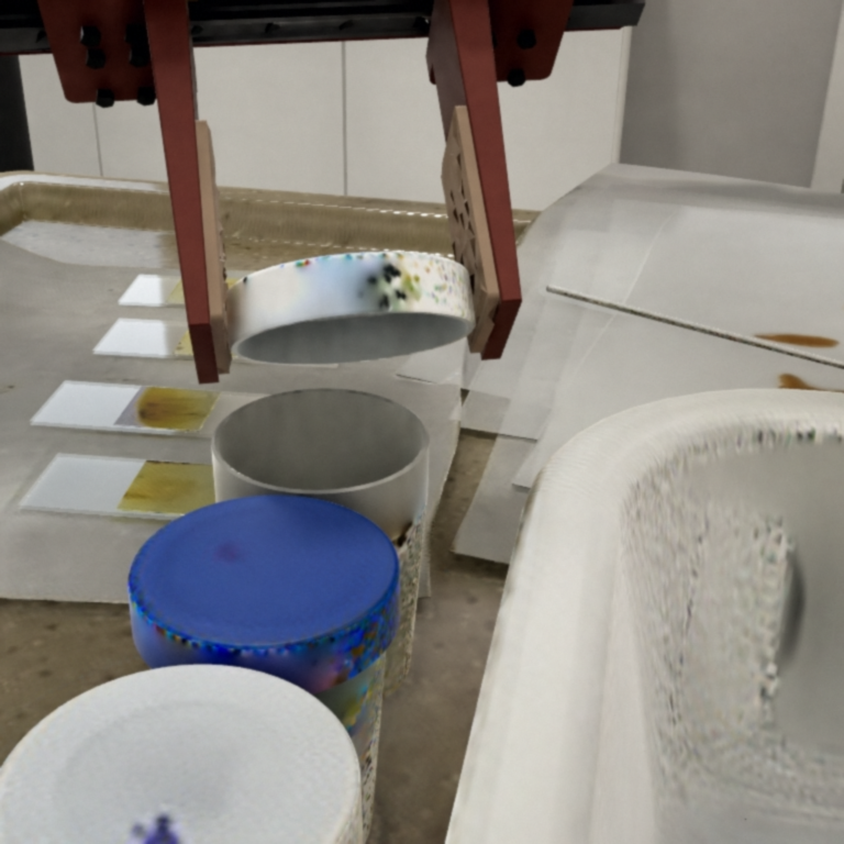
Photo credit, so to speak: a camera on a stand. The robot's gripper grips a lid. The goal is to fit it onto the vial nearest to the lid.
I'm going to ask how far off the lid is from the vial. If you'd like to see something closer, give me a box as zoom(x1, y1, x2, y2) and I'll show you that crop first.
zoom(110, 120, 610, 620)
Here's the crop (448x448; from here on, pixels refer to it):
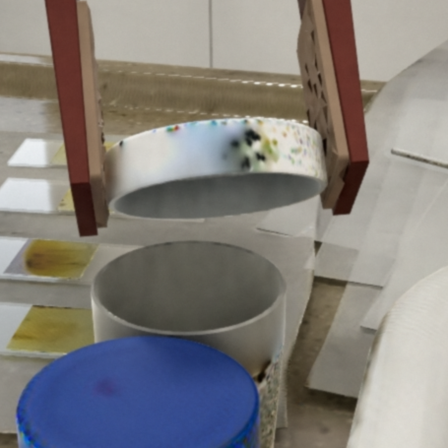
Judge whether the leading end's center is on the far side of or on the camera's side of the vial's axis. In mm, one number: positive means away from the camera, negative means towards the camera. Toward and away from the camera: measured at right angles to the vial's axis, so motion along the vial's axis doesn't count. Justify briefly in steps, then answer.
Leading end at [218, 197], vial at [189, 282]
Gap along the axis ≈ 17.9 mm
Pushed straight on, it lands at [219, 279]
Its miss has a component of 3.1 px away from the camera
Scale that way ≈ 2.39 px/mm
Offset = 3.1 / 2.39 = 1.3 mm
So: 1.3
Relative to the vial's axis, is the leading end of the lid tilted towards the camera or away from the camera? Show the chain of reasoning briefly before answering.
If it were straight, the lid would be seen about 66° from end-on
It's seen about 101° from end-on
Its rear end leans 101 - 66 = 35° away from the camera, so its leading end points towards the camera
So: towards
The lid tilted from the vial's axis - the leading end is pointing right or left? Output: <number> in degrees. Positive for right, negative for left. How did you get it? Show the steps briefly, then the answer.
Leading end at [218, 197]
10 mm back along its center line: [213, 147]
If it were straight, that would be at [217, 149]
The difference has a component of 4.0 px left
At about 5.22 px/mm, that's 4.0 / 5.22 = 0.8 mm
Its rear end leans asin(0.8 / 10) = 5° that way, so its leading end points right
So: 5
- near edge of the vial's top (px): [188, 333]
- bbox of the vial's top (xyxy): [91, 239, 286, 333]
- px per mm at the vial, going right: 5.0
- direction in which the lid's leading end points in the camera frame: [0.10, 0.99, -0.13]
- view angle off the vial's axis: 61°
